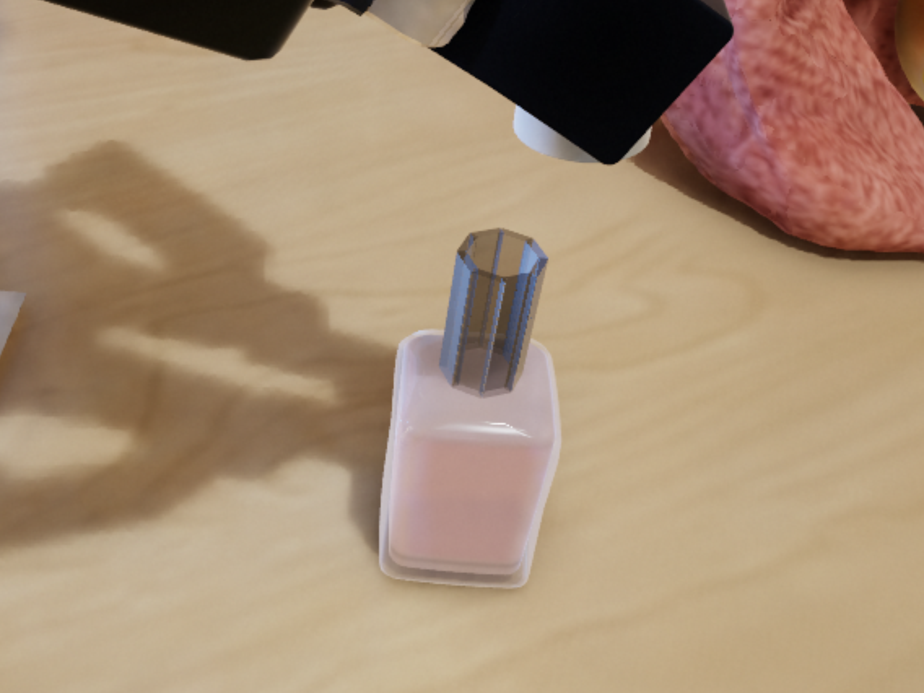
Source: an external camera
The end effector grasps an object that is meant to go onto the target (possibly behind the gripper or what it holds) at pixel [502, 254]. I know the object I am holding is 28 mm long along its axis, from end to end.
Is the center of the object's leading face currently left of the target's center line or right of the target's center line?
Right
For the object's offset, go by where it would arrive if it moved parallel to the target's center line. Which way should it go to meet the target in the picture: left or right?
Left
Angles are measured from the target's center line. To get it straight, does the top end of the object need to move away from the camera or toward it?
Toward
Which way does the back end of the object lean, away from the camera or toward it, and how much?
Away from the camera, 3 degrees.
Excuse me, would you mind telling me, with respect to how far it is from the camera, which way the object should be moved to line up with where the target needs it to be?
Farther from the camera
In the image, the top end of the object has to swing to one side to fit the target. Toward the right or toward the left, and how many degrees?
Toward the right, 3°
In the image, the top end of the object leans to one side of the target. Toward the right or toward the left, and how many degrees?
Toward the left, 3°
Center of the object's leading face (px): (580, 131)
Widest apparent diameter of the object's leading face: 136 px
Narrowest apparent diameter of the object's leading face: 61 px
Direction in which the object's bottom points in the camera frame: [0.00, 0.78, 0.62]
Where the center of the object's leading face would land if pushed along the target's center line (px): (549, 273)
